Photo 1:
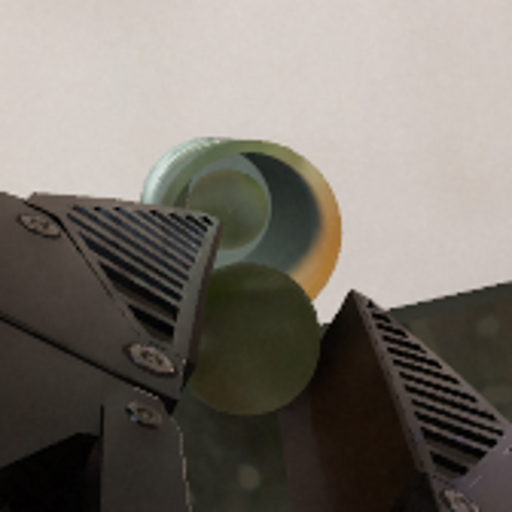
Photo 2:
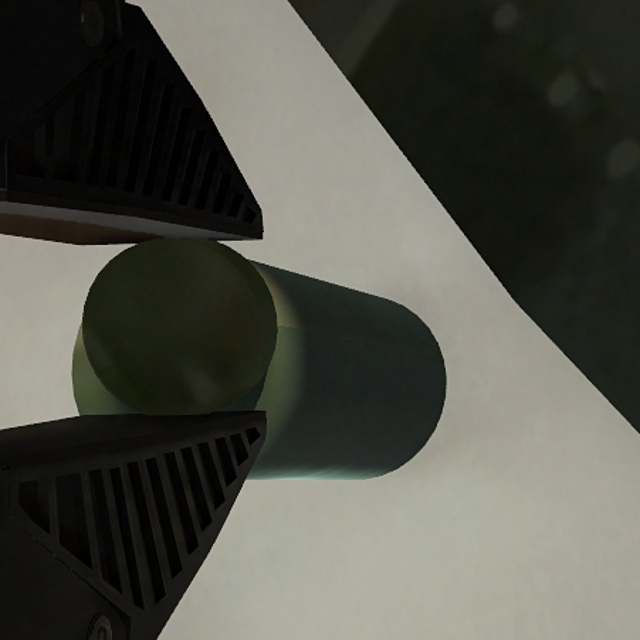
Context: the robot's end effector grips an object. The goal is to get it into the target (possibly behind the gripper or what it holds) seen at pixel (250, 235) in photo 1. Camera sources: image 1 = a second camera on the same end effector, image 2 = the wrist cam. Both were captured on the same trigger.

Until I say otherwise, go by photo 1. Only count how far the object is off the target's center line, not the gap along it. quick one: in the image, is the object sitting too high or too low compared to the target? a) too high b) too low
b
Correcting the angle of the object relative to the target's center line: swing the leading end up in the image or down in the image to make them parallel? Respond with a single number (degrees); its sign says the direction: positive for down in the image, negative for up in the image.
0.7
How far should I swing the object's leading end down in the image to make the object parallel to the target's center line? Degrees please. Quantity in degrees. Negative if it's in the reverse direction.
0.7
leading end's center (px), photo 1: (247, 334)
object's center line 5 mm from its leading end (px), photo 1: (244, 341)
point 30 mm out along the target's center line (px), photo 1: (283, 258)
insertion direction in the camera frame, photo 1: [-0.21, -0.22, 0.95]
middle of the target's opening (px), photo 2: (174, 361)
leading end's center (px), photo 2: (191, 324)
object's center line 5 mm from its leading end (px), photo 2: (175, 328)
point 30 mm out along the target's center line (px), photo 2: (48, 343)
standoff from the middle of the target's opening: 19.6 mm
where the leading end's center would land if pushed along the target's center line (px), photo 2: (262, 337)
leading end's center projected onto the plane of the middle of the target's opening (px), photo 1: (230, 310)
